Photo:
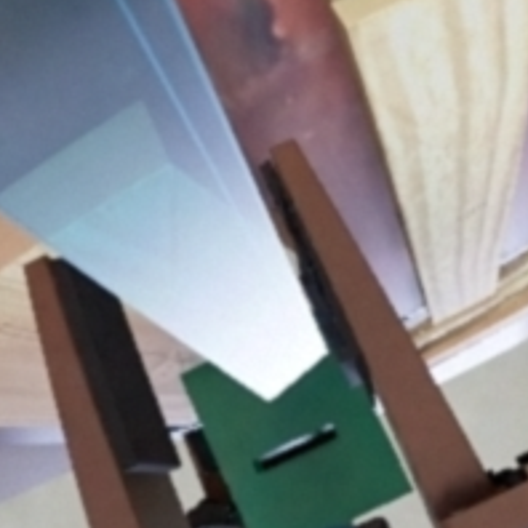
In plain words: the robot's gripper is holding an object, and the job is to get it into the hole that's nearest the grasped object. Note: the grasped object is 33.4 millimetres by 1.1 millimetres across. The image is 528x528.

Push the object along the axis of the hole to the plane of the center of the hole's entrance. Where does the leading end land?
(298, 376)
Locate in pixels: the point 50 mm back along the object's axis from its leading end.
(283, 358)
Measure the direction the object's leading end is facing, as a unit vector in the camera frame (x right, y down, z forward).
[0.14, 0.22, 0.96]
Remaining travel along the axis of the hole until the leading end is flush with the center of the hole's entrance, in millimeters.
Can't tell exactly from nearly end-on: about 0 to 6 mm. A side view would settle it.
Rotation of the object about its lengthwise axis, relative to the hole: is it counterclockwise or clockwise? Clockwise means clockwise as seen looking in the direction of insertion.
counterclockwise
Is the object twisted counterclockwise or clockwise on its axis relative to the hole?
counterclockwise
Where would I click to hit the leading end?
(297, 375)
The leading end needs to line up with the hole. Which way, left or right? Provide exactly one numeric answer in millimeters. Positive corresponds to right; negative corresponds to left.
-1.7
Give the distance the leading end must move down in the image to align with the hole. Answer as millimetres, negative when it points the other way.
+32.0
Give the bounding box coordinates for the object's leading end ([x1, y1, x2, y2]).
[268, 350, 326, 400]
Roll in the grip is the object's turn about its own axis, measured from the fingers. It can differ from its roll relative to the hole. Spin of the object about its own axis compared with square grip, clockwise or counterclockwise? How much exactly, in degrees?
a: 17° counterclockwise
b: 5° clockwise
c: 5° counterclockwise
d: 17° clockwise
a
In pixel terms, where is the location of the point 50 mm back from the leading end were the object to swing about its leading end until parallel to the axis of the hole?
(282, 358)
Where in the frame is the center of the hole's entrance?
(294, 449)
